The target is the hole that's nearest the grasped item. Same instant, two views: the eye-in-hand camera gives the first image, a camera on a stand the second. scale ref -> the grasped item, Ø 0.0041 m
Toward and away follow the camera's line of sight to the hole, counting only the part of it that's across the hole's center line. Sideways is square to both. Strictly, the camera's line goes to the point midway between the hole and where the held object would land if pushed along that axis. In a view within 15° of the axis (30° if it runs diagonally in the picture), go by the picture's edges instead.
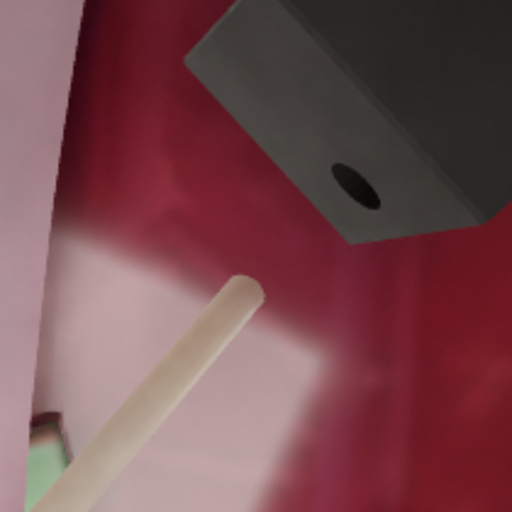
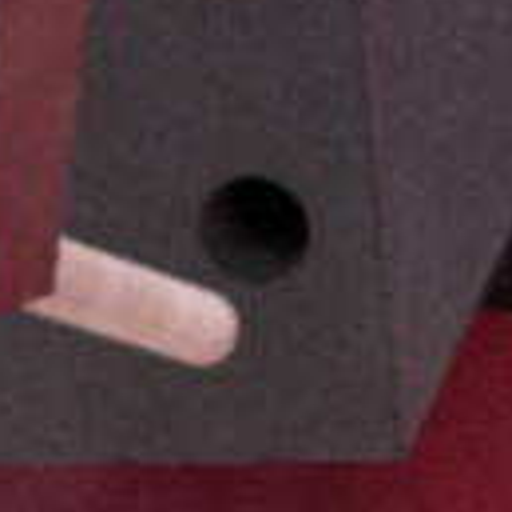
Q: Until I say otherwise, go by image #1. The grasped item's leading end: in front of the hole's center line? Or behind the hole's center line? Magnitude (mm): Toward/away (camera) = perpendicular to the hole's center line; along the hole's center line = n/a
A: 0.3 mm behind
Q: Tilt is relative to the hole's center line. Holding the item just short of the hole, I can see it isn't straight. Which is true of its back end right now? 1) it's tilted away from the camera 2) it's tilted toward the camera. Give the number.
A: 2
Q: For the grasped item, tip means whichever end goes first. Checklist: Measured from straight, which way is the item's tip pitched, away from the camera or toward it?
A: The tip is pitched 25.0° away from the camera.
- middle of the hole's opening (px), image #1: (355, 186)
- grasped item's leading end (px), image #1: (249, 287)
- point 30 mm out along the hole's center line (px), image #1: (145, 384)
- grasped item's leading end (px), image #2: (204, 328)
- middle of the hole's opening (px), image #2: (253, 230)
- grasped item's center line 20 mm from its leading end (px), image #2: (126, 302)
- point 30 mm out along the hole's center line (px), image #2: (147, 422)
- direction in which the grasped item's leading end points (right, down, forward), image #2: [0.32, 0.16, 0.94]
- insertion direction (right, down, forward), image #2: [0.30, -0.28, 0.91]
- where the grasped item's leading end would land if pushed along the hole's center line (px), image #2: (255, 235)
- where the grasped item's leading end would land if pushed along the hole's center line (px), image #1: (355, 187)
